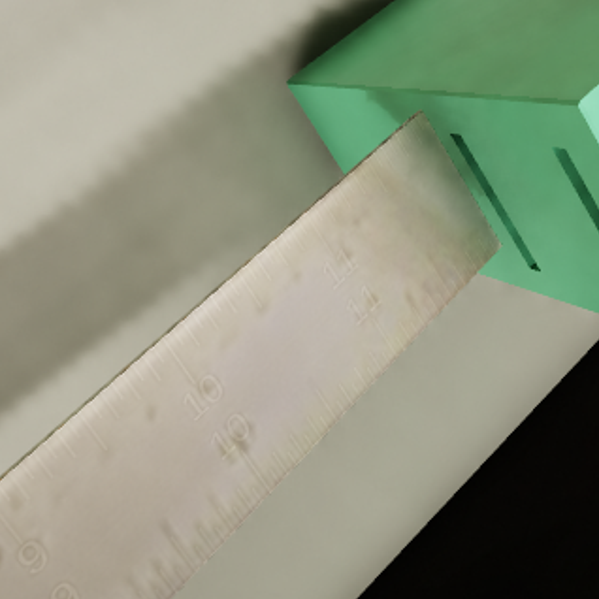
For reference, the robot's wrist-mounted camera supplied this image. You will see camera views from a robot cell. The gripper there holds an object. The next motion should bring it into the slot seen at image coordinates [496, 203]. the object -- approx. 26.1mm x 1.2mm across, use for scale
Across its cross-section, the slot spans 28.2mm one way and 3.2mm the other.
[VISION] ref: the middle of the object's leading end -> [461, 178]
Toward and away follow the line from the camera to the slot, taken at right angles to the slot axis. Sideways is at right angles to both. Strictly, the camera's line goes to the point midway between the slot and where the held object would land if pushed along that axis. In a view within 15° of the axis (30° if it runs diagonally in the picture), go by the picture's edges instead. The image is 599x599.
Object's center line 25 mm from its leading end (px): [353, 283]
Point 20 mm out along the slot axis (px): [407, 284]
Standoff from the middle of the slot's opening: 4.4 mm
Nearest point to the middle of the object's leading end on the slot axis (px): [477, 221]
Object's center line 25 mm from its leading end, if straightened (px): [341, 284]
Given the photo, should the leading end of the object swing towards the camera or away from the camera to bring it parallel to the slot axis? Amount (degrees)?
10° towards
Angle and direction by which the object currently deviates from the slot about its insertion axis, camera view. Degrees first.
2° counterclockwise
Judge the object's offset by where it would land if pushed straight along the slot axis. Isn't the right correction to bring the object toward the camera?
No
